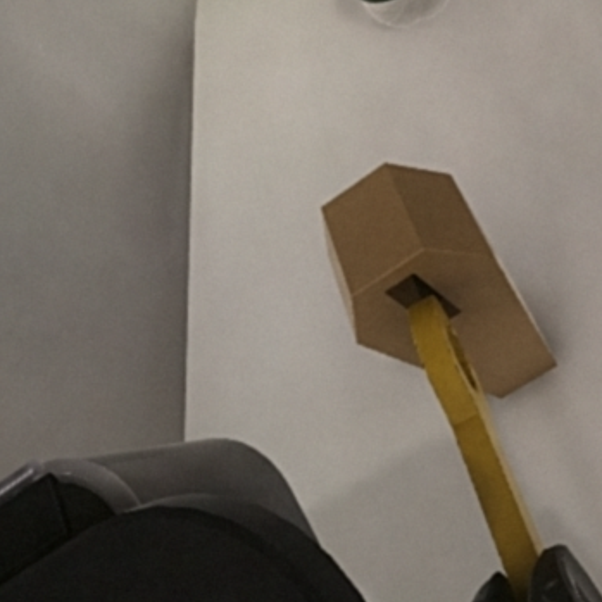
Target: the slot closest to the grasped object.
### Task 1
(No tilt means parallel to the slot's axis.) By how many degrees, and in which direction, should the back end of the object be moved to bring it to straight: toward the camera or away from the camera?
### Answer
3°, away from the camera
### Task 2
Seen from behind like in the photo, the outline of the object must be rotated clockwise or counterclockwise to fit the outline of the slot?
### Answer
counterclockwise
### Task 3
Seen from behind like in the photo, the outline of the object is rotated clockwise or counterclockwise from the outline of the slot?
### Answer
clockwise
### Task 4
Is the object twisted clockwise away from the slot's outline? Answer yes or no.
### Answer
Yes
